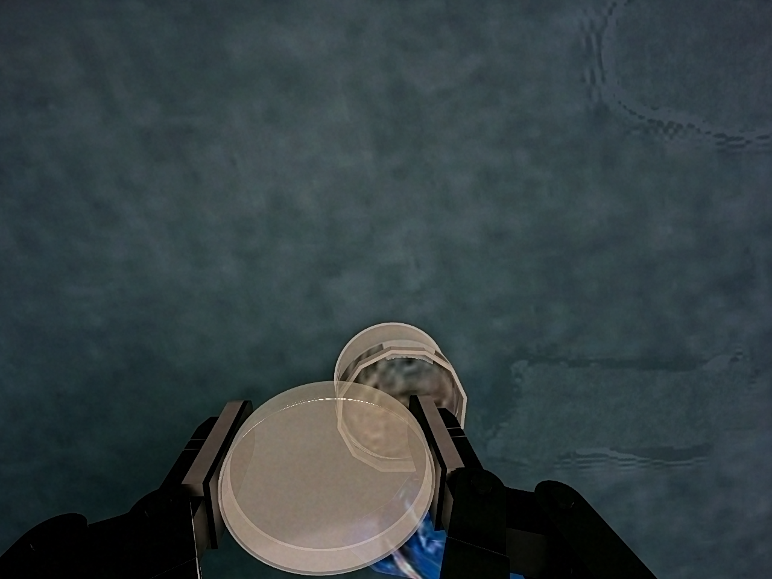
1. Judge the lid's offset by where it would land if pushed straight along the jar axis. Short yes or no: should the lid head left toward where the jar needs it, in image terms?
No

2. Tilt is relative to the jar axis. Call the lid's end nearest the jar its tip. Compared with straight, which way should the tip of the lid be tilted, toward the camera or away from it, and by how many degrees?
Away from the camera, 5.6°

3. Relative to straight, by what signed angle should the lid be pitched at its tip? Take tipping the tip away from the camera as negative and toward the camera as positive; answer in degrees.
-5.6°

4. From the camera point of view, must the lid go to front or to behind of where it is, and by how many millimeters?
To behind, 4 mm

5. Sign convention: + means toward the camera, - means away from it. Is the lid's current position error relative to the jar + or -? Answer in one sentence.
The error is +.
